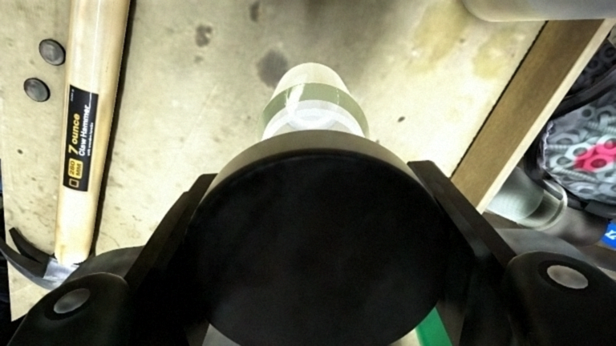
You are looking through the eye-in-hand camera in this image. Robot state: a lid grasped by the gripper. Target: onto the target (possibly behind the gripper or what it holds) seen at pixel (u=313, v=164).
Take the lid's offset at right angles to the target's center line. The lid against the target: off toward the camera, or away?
toward the camera
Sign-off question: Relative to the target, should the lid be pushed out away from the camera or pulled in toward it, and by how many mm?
Out away from the camera, 2.7 mm
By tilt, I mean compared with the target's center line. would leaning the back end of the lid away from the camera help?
yes
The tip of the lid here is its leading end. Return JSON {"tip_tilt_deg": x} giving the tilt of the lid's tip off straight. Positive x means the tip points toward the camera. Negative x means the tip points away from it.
{"tip_tilt_deg": -2}
